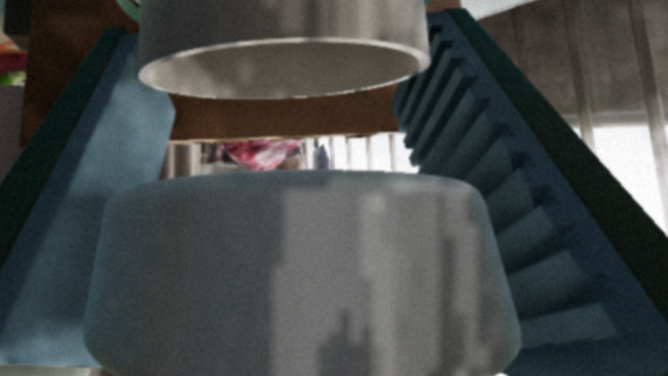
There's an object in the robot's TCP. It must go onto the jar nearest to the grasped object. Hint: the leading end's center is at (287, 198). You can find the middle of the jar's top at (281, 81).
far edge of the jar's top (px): (282, 98)
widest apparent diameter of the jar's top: 295 px
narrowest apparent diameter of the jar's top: 60 px
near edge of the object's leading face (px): (287, 165)
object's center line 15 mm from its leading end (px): (292, 312)
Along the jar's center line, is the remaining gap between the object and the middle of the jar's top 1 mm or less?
no
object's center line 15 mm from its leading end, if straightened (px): (292, 301)
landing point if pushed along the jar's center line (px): (282, 81)
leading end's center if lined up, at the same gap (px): (286, 198)
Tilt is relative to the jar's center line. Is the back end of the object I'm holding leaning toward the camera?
Yes.
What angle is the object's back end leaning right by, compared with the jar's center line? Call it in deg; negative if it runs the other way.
-0.4
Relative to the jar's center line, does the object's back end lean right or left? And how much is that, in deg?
left, 0.4 degrees
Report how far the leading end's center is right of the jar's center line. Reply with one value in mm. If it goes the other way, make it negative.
0.2
